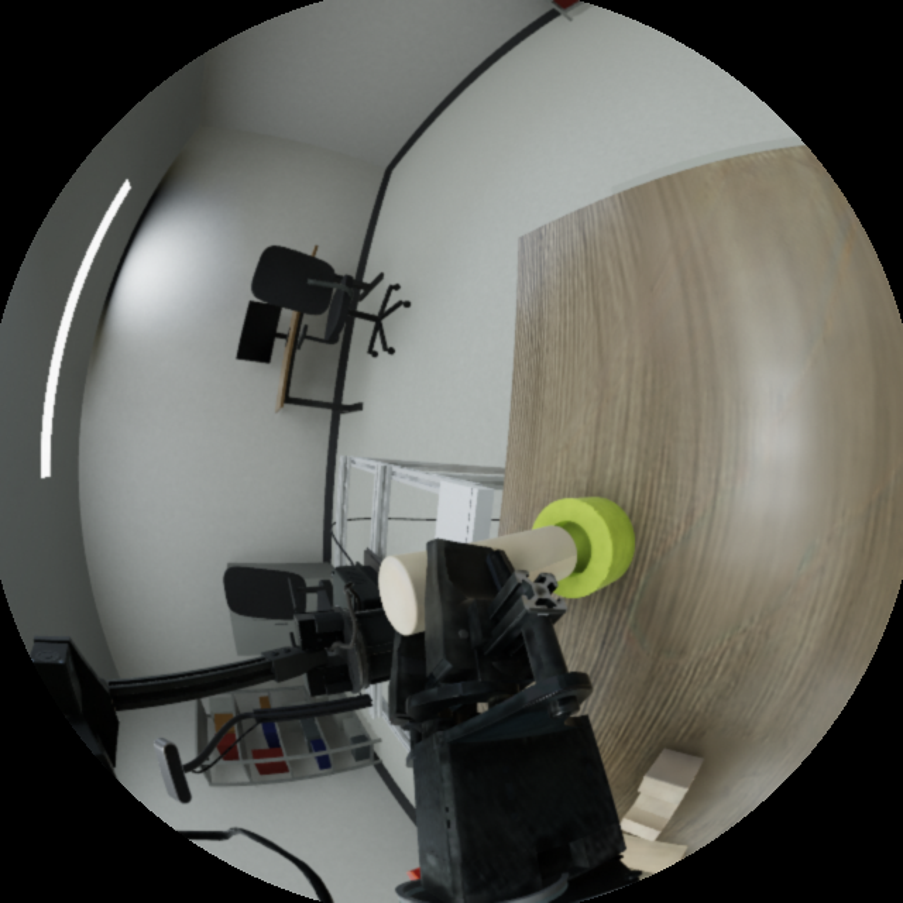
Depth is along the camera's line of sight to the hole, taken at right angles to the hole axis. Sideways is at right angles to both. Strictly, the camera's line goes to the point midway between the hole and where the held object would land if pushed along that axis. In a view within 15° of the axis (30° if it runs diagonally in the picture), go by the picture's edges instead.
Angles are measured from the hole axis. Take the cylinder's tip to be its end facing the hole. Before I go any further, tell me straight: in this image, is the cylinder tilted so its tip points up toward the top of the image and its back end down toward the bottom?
Yes
